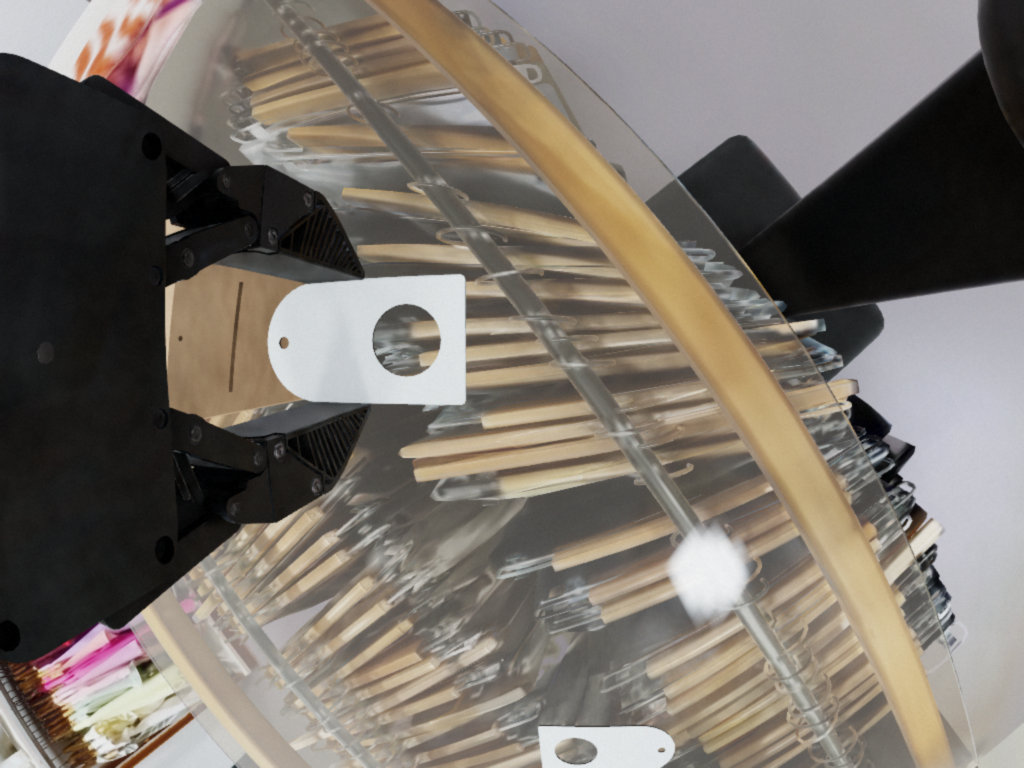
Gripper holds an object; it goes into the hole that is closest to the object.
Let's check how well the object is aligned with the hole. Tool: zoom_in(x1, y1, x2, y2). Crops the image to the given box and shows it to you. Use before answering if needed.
zoom_in(160, 210, 500, 550)
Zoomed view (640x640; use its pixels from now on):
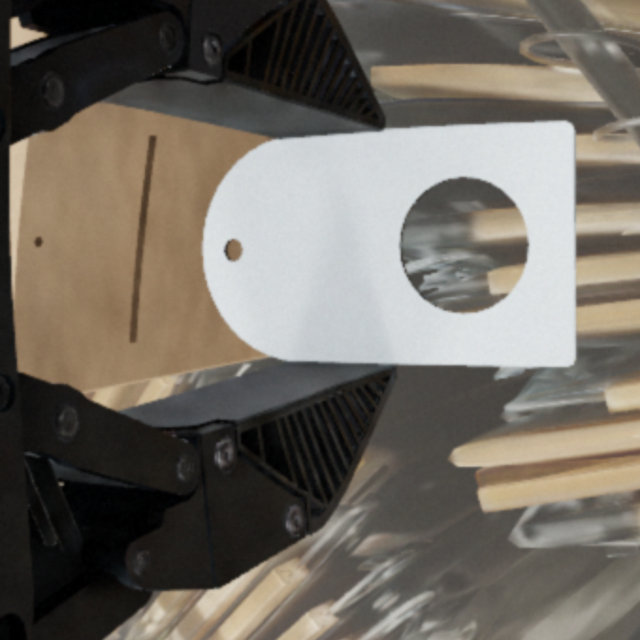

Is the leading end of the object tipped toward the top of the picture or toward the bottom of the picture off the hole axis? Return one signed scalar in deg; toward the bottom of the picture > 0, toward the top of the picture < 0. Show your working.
Leading end at (203, 251)
50 mm back along its center line: (398, 246)
If it were straight, that would be at (384, 285)
The difference has a component of 41.1 px toward the top of the picture
At about 4.79 px/mm, that's 41.1 / 4.79 = 8.6 mm
Its rear end leans asin(8.6 / 50) = 10° that way, so its leading end points toward the bottom of the picture
Final answer: 10

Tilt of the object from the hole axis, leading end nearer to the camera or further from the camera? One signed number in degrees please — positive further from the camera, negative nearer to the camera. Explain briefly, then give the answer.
If it were straight, the object would be seen about 50° from end-on
It's seen about 56° from end-on
Its rear end leans 56 - 50 = 6° further from the camera, so its leading end points nearer to the camera
Final answer: -6
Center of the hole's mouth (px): (140, 240)
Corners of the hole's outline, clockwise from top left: (149, 135), (156, 136), (136, 342), (129, 343)
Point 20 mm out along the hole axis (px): (199, 251)
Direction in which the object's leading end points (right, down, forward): [-0.99, -0.01, 0.10]
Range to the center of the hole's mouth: 23.6 cm
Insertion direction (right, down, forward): [-0.97, -0.18, 0.19]
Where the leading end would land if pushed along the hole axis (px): (140, 239)
